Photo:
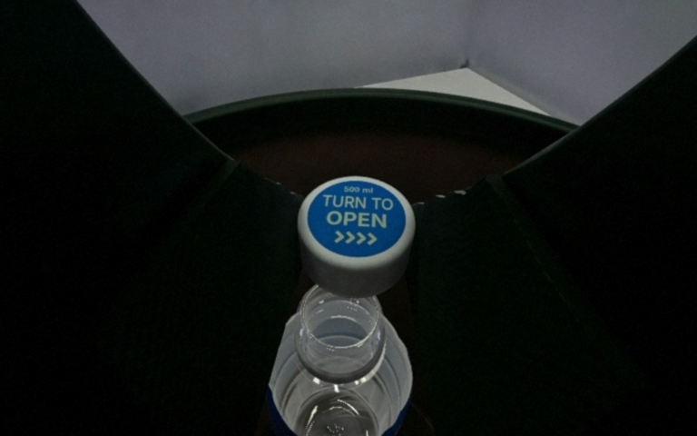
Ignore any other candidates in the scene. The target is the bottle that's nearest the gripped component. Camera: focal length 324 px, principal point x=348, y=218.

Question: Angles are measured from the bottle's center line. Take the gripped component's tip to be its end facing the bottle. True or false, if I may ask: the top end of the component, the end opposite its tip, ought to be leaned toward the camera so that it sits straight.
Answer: False
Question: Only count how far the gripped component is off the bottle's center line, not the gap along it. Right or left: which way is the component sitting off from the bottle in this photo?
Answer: right
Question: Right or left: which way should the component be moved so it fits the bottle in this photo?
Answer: left
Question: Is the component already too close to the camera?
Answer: No
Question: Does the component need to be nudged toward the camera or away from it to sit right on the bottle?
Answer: Toward it
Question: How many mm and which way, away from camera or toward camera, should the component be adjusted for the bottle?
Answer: 10.2 mm toward the camera.
